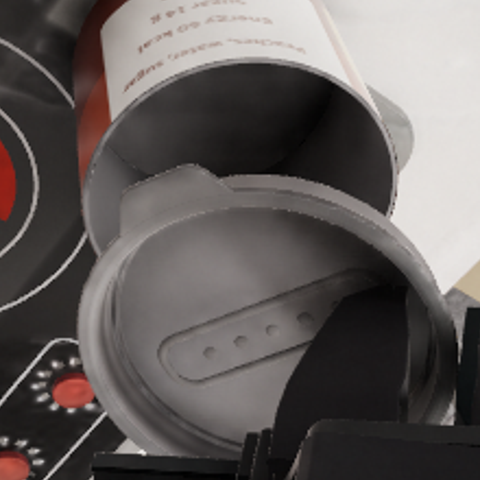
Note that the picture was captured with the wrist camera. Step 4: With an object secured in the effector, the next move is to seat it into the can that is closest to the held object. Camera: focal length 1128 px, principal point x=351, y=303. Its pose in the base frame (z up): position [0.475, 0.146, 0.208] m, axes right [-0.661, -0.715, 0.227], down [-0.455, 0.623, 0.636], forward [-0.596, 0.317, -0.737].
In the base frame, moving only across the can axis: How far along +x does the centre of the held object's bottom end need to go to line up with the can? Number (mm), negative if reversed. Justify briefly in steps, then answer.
Move right ≈ 0.8 mm, along [-0.56, -0.83, 0.00]
Move to the far side ≈ 0.5 mm, along [-0.83, 0.56, 0.00]
x: 0.8 × -0.56 + 0.5 × -0.83 = -0.9 mm
Answer: -0.9

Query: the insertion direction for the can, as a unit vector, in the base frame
[0.00, 0.00, -1.00]

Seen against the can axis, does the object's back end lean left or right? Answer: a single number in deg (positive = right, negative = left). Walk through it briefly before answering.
Leading end at x=274, y=325
10 mm back along its center line: x=266, y=359
If it were straight, that would be at x=284, y=363
The difference has a component of 16.7 px left
At about 5.83 px/mm, that's 16.7 / 5.83 = 2.9 mm
Its back end leans asin(2.9 / 10) = 17° that way, so its leading end points right
Answer: -17

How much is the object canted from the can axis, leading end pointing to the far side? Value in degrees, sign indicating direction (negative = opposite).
10

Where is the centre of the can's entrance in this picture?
x=244, y=201

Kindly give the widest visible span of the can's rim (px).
307 px

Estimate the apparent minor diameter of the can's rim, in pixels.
250 px

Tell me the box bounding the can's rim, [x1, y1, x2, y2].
[87, 62, 391, 318]

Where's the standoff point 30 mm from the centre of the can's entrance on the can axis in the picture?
x=270, y=292

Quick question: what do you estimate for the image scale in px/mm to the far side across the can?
4.0

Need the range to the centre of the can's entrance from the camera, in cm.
23.4 cm

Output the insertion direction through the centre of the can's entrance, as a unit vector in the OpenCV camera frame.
[-0.23, -0.64, 0.74]

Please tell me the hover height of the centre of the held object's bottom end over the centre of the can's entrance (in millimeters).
39.6 mm

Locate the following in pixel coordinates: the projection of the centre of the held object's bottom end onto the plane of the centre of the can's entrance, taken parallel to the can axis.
x=240, y=199

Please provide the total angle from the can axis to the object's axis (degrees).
19°
